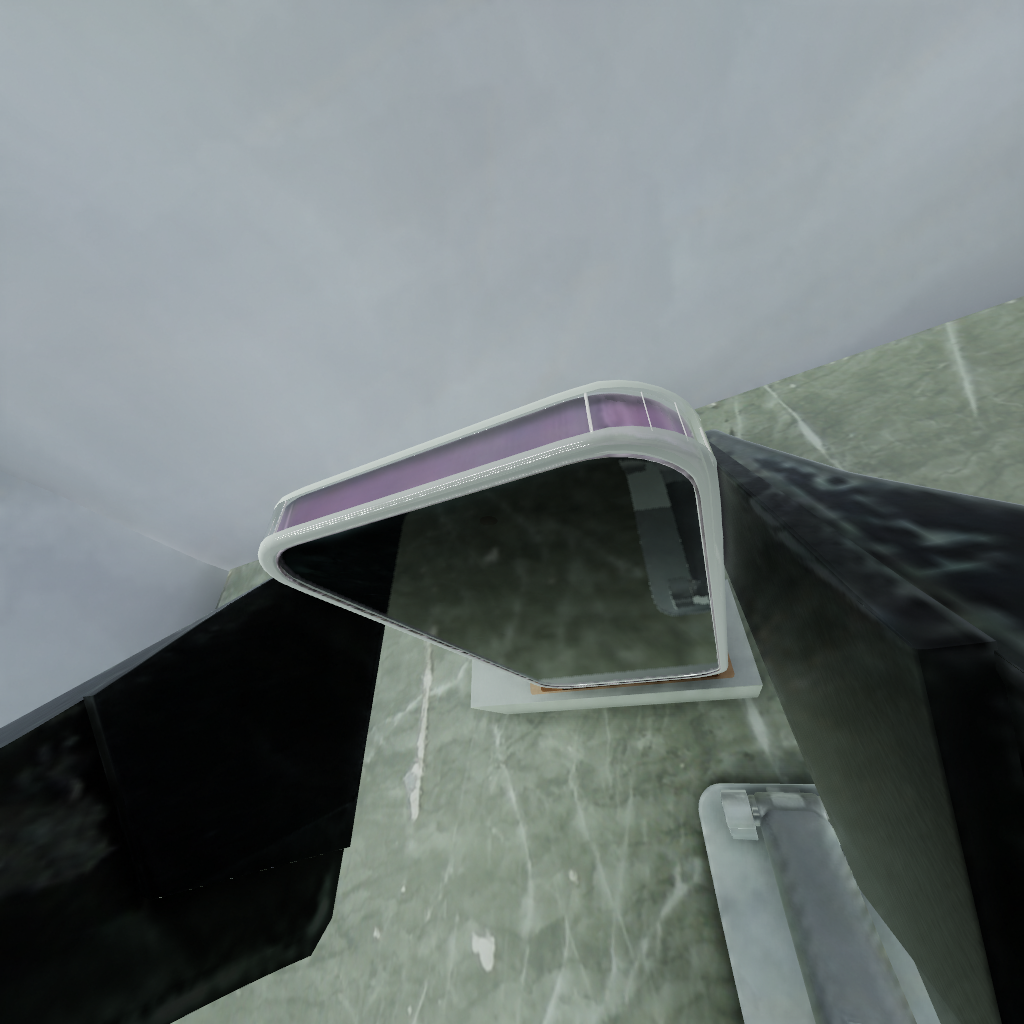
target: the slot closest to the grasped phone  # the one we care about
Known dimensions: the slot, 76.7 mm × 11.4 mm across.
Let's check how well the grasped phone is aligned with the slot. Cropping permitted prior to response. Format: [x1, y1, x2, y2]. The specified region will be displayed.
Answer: [330, 270, 880, 820]
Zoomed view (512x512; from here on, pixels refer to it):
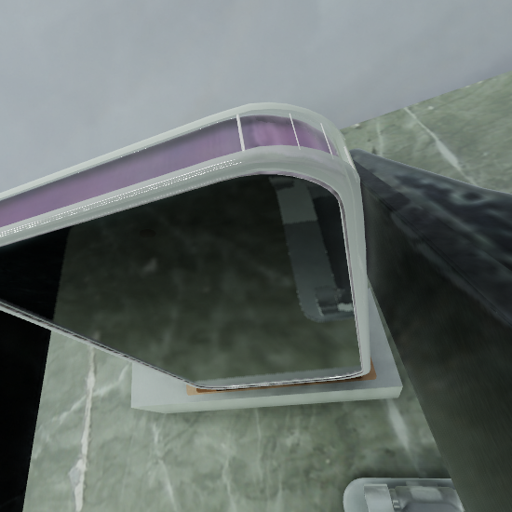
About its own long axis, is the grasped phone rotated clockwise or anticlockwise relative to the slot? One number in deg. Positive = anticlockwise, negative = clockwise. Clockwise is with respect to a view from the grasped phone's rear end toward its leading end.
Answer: -0.1
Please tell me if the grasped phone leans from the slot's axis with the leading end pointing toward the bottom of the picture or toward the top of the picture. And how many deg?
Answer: 0.9° down
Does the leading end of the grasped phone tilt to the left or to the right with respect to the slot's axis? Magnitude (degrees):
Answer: 0.7° left
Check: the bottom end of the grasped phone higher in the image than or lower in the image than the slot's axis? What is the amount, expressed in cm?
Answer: 0.05 cm lower
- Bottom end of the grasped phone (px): (278, 373)
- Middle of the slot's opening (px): (270, 373)
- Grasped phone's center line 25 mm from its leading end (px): (266, 362)
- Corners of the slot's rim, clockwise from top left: (195, 369), (355, 350), (363, 378), (196, 393)
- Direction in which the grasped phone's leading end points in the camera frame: [0.43, 0.49, 0.76]
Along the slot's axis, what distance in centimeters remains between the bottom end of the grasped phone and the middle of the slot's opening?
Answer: Can't tell exactly when looking along the axis: about 0.00 to 1.90 cm. A look from the side would settle it.
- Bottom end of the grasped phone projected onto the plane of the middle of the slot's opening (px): (279, 373)
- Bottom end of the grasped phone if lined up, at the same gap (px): (270, 372)
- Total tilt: 1.1°
